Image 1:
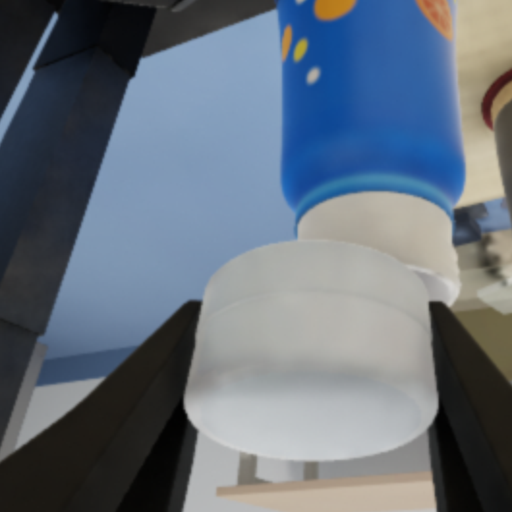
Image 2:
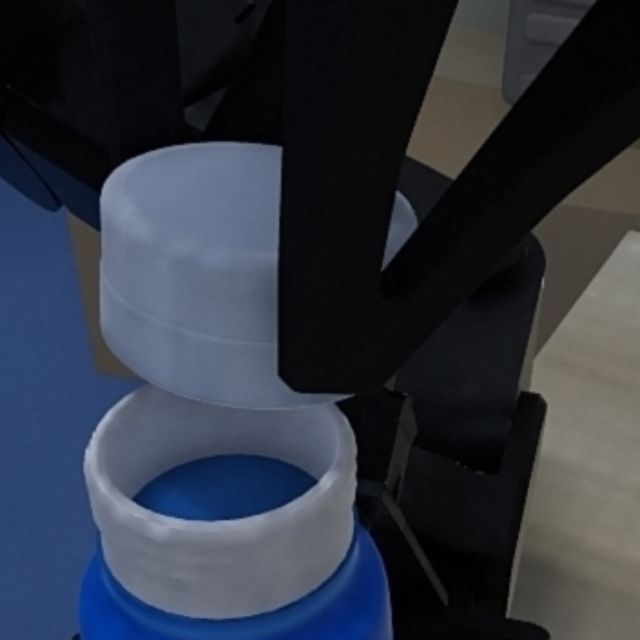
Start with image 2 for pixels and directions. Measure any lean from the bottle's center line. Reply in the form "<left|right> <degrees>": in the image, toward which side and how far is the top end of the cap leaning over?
right 7

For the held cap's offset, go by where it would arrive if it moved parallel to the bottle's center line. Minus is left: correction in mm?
-5 mm

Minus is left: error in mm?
5 mm

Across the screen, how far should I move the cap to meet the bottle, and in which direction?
5 mm to the left

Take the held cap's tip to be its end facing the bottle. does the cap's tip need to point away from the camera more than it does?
yes

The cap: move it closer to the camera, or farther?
Closer

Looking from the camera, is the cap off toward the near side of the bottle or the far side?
Far side

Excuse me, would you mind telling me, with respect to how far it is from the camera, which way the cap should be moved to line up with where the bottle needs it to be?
Nearer the camera
